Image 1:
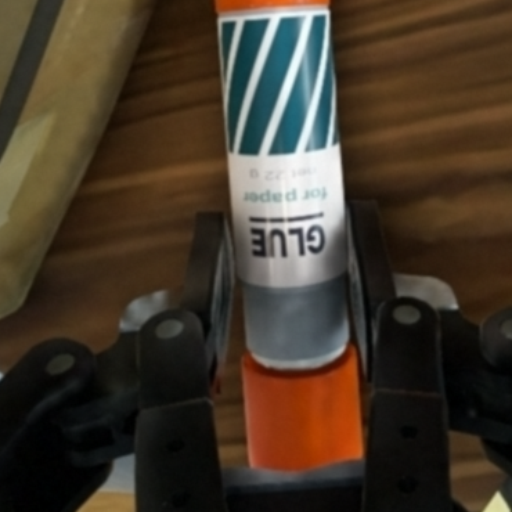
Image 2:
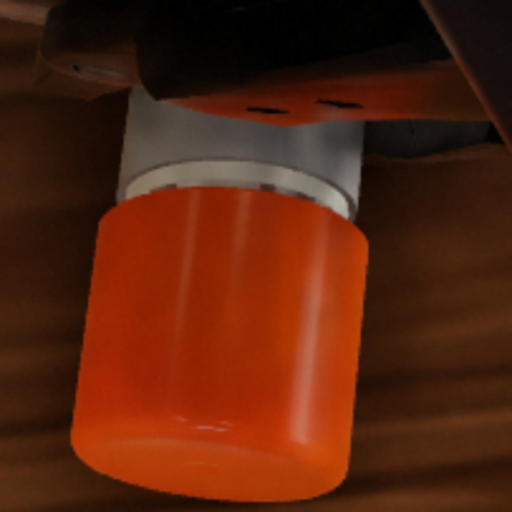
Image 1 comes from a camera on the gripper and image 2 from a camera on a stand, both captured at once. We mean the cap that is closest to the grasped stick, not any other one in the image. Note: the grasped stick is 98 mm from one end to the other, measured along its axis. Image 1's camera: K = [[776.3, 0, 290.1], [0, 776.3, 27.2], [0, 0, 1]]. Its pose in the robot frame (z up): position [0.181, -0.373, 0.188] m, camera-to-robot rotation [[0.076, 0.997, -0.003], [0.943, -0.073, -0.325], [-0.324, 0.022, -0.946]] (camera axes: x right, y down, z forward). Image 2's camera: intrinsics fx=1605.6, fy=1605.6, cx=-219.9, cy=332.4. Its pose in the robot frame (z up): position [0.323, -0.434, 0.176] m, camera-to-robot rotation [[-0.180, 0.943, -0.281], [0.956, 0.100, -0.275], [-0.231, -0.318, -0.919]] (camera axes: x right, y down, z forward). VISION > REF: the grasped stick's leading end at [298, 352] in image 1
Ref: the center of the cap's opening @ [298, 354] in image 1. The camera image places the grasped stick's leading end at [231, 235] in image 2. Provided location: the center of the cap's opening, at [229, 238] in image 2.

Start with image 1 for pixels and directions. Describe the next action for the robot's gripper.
It's lined up and straight, so guide it straight in.
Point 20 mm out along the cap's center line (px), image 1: [292, 270]
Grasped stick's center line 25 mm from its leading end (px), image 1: [290, 247]
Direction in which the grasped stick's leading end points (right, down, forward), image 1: [0.08, 1.00, -0.01]
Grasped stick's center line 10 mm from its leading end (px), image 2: [240, 148]
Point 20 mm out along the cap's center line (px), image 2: [248, 67]
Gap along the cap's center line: 0 mm
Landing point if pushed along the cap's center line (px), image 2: [230, 239]
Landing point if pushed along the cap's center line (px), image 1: [298, 354]
